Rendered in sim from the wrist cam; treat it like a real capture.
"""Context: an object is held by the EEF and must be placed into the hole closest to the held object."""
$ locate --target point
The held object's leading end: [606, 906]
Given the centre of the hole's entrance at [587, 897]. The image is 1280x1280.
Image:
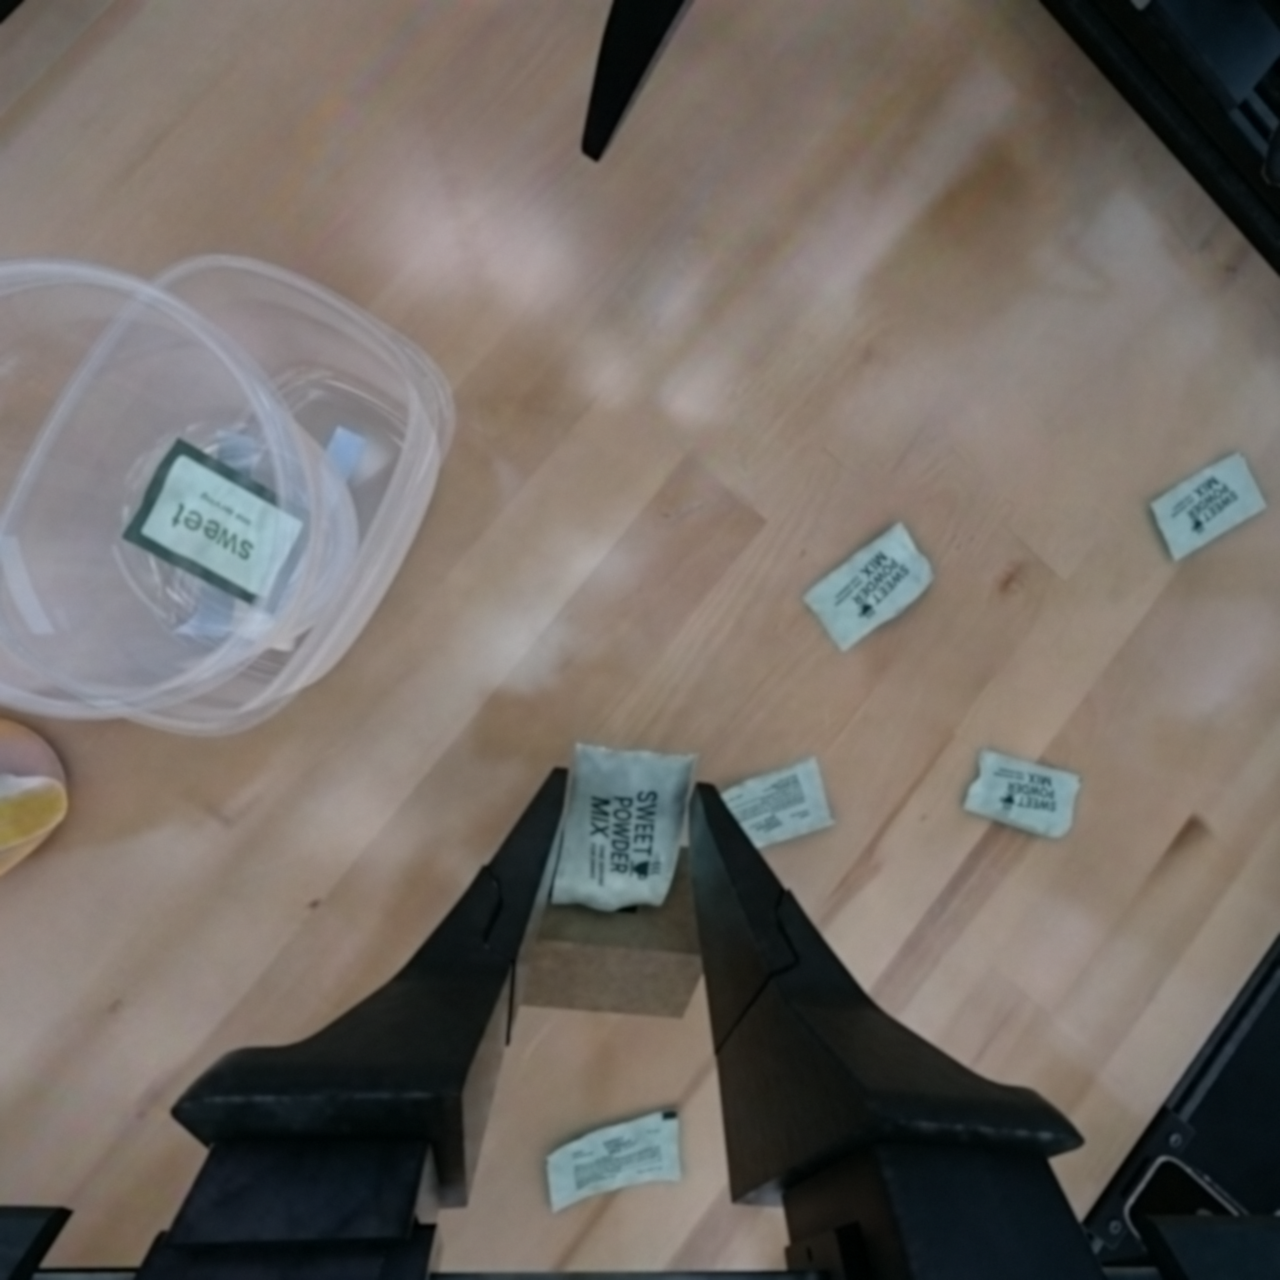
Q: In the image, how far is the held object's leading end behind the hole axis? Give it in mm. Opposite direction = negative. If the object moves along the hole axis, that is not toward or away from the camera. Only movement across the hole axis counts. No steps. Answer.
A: -2
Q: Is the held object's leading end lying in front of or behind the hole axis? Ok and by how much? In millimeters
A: 2 mm in front
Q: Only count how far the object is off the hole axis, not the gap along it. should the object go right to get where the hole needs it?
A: no
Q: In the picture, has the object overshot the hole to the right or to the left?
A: It has overshot to the right.
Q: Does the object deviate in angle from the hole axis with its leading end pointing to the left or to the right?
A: Right
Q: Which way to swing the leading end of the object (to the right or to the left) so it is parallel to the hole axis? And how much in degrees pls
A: 2° left
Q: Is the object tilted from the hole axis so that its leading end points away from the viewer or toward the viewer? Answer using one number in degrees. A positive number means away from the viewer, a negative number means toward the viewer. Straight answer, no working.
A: -1
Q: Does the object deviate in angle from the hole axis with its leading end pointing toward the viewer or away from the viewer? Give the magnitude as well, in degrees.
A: 1° toward
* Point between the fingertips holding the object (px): [630, 785]
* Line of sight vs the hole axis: 35°
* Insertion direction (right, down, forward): [-0.20, 0.88, 0.43]
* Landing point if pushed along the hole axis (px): [605, 909]
